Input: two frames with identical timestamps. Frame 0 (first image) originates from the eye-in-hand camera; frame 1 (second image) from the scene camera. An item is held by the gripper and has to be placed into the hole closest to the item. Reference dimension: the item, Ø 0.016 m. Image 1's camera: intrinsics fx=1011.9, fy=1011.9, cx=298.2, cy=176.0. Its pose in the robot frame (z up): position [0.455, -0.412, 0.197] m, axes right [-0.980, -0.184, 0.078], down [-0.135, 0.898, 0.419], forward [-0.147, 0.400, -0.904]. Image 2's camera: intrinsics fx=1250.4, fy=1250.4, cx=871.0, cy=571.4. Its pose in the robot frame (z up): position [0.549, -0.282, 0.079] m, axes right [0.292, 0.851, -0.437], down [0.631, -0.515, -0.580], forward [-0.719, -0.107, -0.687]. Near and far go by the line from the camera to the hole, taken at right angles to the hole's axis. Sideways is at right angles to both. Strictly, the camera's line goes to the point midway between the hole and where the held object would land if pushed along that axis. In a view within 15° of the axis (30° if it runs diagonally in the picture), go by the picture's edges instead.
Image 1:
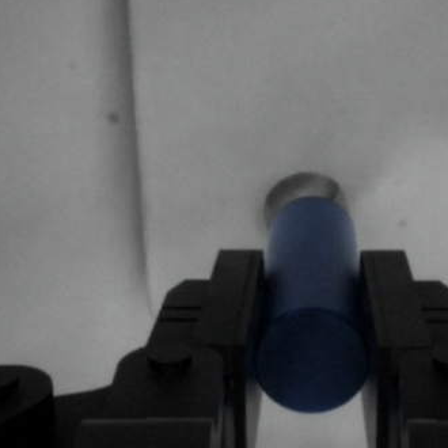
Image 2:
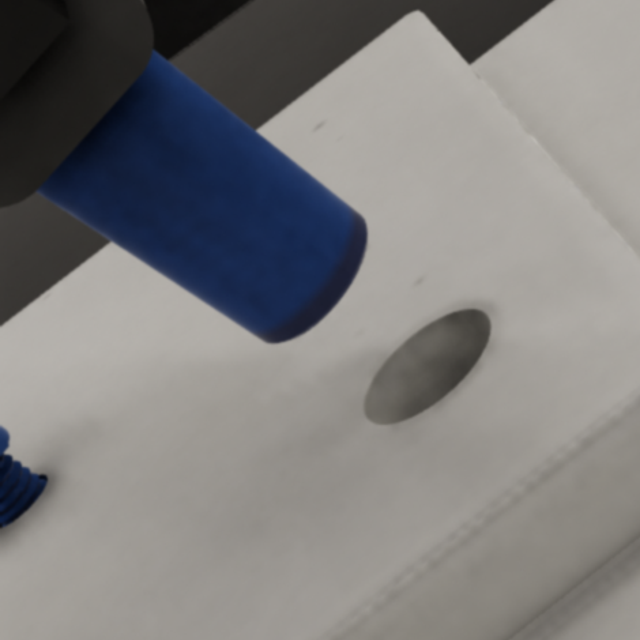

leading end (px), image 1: (312, 236)
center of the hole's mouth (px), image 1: (306, 211)
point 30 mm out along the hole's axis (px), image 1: (321, 291)
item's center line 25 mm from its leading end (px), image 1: (312, 290)
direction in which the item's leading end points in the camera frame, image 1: [0.01, -0.28, 0.96]
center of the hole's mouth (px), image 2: (425, 364)
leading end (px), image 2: (315, 279)
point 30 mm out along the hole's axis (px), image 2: (203, 138)
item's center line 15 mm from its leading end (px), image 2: (178, 180)
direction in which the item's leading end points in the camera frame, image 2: [0.50, 0.43, 0.75]
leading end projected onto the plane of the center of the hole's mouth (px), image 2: (411, 376)
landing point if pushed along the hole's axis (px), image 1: (305, 202)
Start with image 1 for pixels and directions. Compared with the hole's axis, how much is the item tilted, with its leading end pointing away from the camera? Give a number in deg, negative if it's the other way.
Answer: +9
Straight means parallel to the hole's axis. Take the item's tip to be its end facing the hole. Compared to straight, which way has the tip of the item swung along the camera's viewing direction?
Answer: Away from the camera
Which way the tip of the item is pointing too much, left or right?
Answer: It points too much to the right.
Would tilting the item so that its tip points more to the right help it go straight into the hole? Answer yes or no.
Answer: no
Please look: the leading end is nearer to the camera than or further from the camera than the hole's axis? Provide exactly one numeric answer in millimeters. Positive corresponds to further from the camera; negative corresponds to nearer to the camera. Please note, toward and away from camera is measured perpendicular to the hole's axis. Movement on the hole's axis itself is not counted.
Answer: -2
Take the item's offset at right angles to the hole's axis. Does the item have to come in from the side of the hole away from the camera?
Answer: No
